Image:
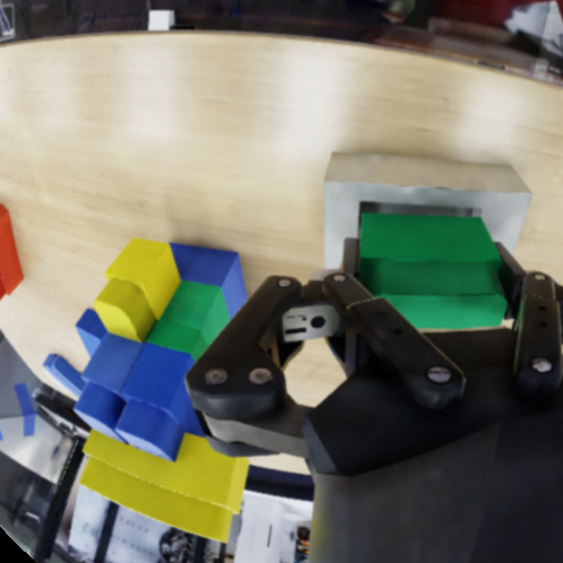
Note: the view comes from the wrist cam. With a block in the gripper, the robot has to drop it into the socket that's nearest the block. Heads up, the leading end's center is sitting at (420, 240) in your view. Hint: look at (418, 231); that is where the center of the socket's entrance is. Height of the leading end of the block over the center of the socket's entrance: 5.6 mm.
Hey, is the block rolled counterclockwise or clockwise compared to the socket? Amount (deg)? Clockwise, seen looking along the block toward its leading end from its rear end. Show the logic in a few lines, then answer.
Across its leading end, its midline runs from (361, 237) to (476, 241)
Matched to the socket, that would run from (361, 236) to (476, 242)
So it's rolled about 1° counterclockwise
So: counterclockwise, 1°
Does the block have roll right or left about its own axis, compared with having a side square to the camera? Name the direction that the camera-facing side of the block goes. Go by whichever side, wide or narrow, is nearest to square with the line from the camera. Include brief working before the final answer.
Across its leading end, its midline runs from (361, 237) to (476, 241)
Square to the camera, that would run from (362, 250) to (477, 228)
So it's rolled about 15° right
So: right
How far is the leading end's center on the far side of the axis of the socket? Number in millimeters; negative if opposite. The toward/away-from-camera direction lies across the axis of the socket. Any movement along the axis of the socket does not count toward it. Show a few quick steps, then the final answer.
Leading end at (420, 240), socket at (418, 231)
Gap along the axis ≈ 5.6 mm
Pushed straight in, it lands at (419, 234)
Its miss has a component of 2.6 px away from the camera
Scale that way ≈ 1.47 px/mm
Offset = 2.6 / 1.47 = 1.8 mm
So: 1.8
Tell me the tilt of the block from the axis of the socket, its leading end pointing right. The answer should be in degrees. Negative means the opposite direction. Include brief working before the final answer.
Leading end at (420, 240)
50 mm back along its center line: (432, 306)
If it were straight, that would be at (431, 310)
The difference has a component of 1.5 px right
At about 2.38 px/mm, that's 1.5 / 2.38 = 0.6 mm
Its rear end leans asin(0.6 / 50) = 1° that way, so its leading end points left
So: -1
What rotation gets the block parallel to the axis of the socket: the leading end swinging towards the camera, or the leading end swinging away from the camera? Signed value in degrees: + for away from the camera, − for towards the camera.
-3
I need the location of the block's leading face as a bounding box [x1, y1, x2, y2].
[360, 212, 481, 263]
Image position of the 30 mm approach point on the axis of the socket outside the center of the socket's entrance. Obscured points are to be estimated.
(424, 268)
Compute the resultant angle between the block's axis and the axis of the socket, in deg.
3°
